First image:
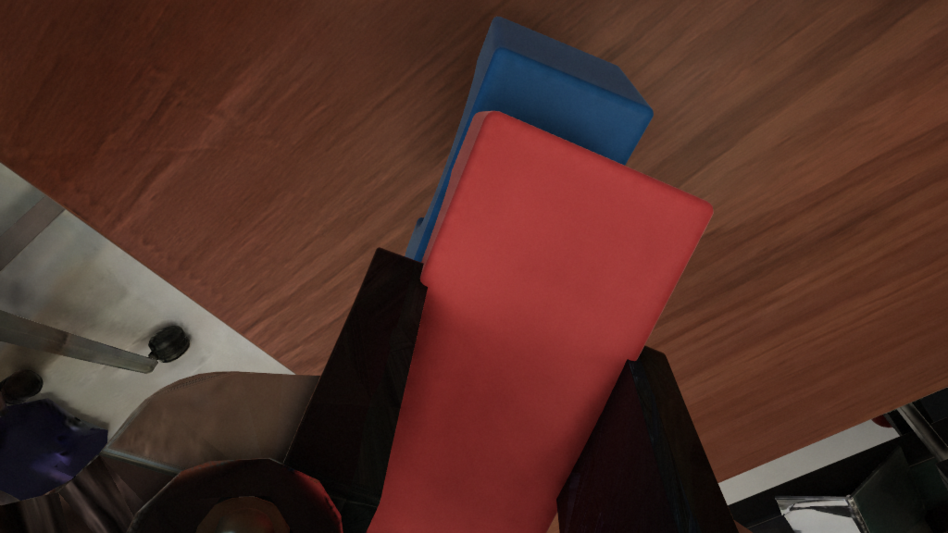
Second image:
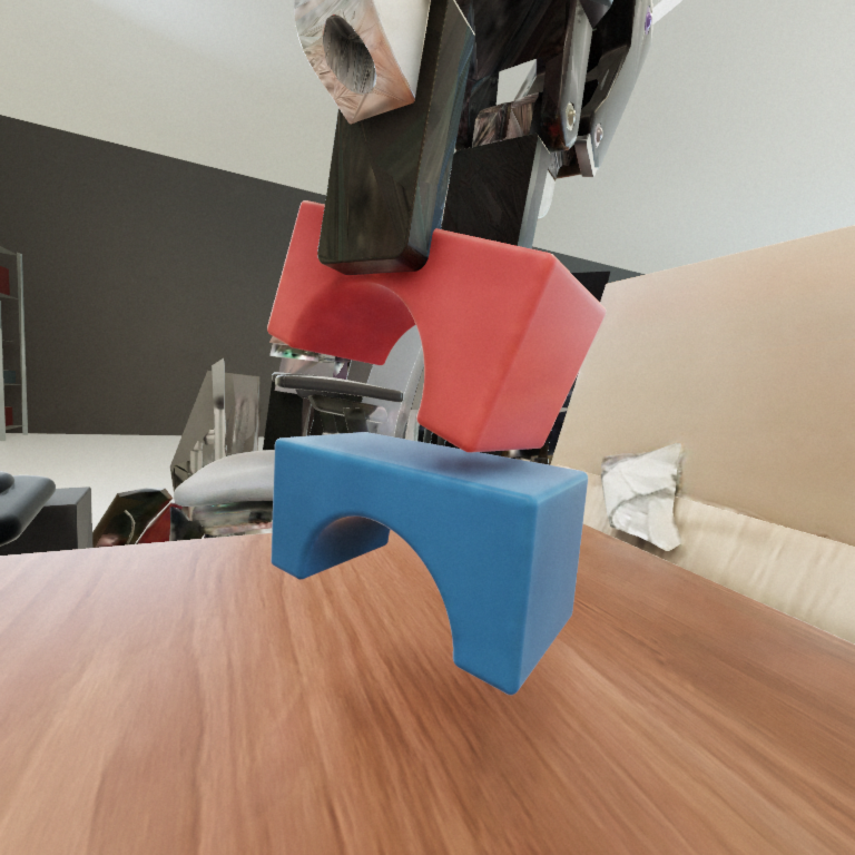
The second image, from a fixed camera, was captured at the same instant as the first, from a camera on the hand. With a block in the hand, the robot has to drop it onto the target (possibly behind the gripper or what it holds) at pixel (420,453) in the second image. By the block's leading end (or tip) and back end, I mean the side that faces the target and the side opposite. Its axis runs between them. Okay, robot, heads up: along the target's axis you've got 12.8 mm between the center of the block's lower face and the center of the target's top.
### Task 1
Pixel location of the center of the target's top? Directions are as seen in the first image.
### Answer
(506, 232)

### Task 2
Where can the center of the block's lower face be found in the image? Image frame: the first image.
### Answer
(487, 306)

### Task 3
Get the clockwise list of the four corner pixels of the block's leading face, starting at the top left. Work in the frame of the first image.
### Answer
(476, 108), (637, 178), (497, 470), (351, 421)

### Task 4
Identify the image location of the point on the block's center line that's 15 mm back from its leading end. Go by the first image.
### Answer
(495, 339)

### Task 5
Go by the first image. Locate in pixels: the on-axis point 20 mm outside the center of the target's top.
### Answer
(510, 296)

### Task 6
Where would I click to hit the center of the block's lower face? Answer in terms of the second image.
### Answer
(395, 388)

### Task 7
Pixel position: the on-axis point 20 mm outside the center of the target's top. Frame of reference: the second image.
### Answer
(427, 354)

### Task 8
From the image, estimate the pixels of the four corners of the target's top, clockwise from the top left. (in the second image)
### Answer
(271, 437), (365, 431), (591, 471), (535, 499)

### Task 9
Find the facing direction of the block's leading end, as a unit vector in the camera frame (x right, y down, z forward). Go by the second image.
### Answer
[-0.35, 0.90, 0.24]

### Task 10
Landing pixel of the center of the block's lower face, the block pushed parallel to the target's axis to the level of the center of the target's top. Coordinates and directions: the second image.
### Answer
(391, 446)

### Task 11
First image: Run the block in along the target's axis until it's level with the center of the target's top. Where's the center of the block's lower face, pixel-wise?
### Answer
(487, 265)

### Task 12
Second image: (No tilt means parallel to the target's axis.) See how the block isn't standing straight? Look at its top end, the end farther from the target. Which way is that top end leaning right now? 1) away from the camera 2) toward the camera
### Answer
2

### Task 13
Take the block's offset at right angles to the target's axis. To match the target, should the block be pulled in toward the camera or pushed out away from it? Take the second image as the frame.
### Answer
Pulled in

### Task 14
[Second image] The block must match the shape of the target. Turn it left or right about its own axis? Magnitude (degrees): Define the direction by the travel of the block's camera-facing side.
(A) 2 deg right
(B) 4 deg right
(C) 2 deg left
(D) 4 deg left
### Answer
A

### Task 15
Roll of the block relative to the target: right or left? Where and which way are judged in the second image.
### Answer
left

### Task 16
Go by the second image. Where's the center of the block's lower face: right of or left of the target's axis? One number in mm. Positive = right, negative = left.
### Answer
-6.2

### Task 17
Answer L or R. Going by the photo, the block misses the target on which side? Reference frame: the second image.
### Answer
L

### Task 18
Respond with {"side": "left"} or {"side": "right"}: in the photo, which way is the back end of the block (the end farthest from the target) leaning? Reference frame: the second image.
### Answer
{"side": "right"}

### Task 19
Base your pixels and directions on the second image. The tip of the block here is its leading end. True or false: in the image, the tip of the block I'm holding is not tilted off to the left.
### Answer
False

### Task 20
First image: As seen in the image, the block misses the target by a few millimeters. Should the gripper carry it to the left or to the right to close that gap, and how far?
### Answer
To the right, 3.8 mm
